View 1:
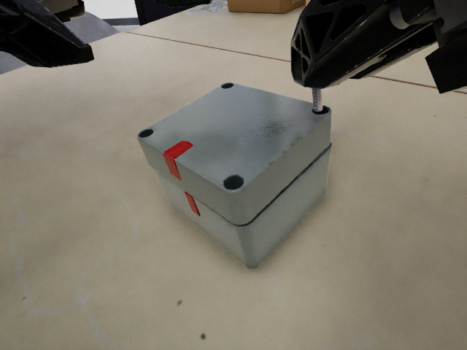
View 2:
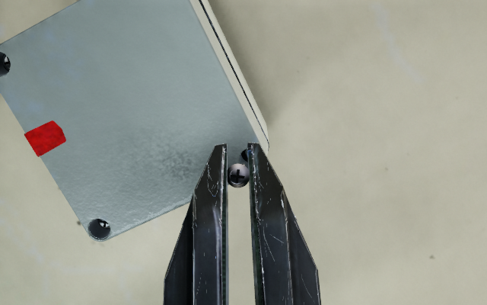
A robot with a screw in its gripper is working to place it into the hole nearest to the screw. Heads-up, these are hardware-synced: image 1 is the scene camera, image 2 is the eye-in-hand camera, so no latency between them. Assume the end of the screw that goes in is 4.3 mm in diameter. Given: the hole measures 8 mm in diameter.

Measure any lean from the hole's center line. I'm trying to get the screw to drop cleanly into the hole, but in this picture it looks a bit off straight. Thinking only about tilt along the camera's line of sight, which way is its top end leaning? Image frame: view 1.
Away from the camera
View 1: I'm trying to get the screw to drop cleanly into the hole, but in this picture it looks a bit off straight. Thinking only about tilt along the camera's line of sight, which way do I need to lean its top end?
Toward the camera
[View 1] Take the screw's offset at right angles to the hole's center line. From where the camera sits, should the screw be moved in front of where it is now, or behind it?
behind
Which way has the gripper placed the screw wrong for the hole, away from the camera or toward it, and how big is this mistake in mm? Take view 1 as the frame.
Toward the camera, 4.5 mm.
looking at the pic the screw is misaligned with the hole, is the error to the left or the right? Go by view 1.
to the left
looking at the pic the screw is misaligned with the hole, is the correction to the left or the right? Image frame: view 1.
to the right
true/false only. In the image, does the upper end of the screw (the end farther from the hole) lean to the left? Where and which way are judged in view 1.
true
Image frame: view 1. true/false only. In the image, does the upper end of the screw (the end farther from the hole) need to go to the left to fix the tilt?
false
